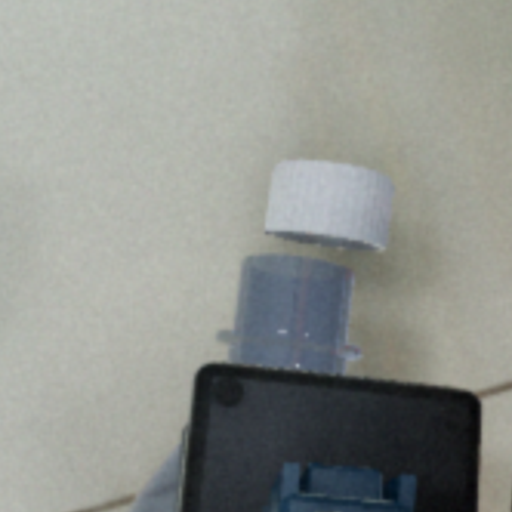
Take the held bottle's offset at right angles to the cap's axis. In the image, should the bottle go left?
No
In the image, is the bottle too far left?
Yes
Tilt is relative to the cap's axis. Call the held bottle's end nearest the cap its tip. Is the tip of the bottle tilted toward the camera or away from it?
away
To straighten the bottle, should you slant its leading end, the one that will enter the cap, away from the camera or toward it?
toward
